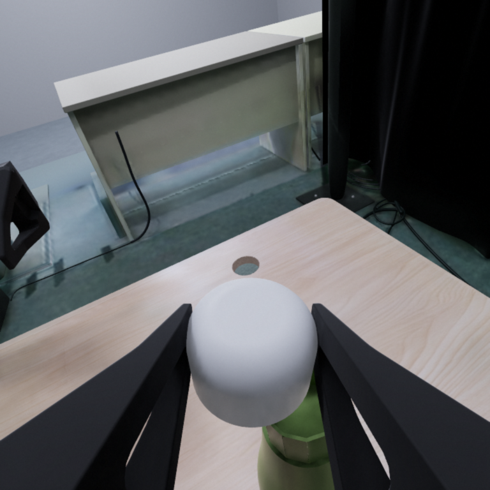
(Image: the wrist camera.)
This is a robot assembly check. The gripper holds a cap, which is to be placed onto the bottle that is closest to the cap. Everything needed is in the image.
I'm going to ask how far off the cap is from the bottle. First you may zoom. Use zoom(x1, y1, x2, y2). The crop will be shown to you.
zoom(90, 200, 380, 490)
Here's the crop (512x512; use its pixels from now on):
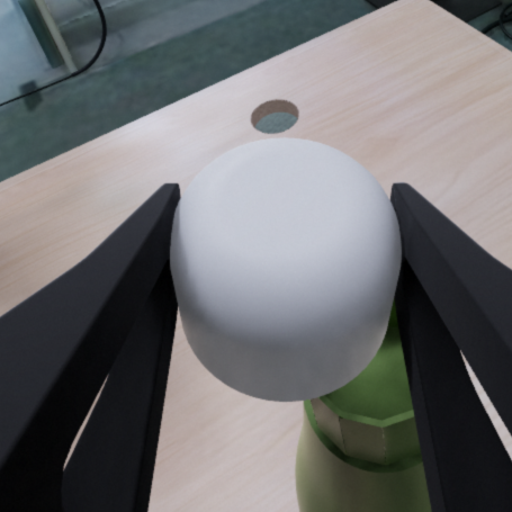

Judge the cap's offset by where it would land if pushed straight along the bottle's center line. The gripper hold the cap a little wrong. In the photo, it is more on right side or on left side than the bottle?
Left side

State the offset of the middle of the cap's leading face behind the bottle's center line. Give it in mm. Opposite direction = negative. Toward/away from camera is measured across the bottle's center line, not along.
-1

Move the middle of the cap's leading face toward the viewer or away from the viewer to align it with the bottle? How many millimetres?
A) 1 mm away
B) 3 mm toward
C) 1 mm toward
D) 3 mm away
A

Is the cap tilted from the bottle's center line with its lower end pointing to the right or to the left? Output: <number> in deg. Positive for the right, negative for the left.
-9.0
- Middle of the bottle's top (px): (372, 342)
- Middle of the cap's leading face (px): (284, 292)
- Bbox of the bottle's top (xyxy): [295, 272, 451, 426]
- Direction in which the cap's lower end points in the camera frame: [0.00, 0.77, 0.64]
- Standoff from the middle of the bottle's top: 31 mm
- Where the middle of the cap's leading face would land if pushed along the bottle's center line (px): (302, 360)
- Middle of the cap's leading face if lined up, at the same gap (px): (365, 272)
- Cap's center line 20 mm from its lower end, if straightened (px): (269, 236)
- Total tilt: 9.0°
